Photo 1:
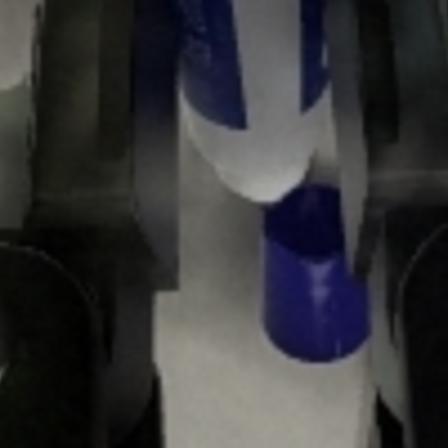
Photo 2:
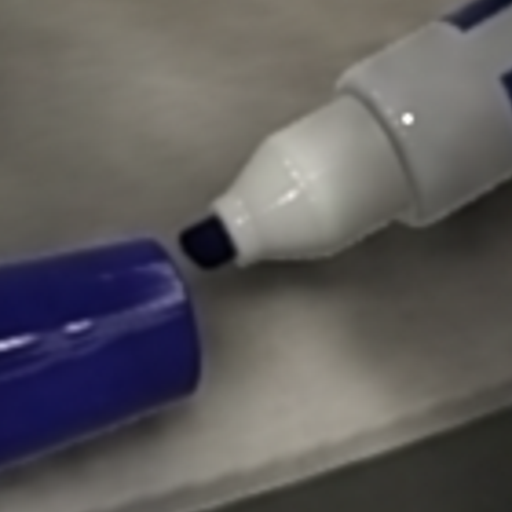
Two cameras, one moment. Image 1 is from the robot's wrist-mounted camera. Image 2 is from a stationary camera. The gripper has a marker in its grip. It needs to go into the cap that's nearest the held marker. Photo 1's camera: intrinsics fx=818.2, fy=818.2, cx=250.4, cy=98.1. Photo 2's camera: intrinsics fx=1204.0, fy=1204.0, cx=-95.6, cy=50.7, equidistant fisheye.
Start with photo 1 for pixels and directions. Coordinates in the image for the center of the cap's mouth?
(314, 220)
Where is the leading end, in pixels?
(268, 202)
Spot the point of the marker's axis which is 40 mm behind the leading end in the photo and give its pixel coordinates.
(252, 34)
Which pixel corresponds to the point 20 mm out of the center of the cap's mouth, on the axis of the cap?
(311, 118)
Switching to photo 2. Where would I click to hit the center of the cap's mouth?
(165, 316)
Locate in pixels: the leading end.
(181, 253)
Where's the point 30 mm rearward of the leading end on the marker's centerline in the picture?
(444, 111)
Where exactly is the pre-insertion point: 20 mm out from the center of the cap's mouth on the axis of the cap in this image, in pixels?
(352, 258)
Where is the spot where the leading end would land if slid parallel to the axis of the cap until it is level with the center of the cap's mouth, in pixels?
(137, 266)
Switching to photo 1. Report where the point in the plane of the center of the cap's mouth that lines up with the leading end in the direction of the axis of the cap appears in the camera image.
(270, 223)
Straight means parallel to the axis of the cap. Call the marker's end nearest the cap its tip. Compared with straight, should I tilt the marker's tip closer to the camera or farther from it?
Closer to the camera.
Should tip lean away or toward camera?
toward
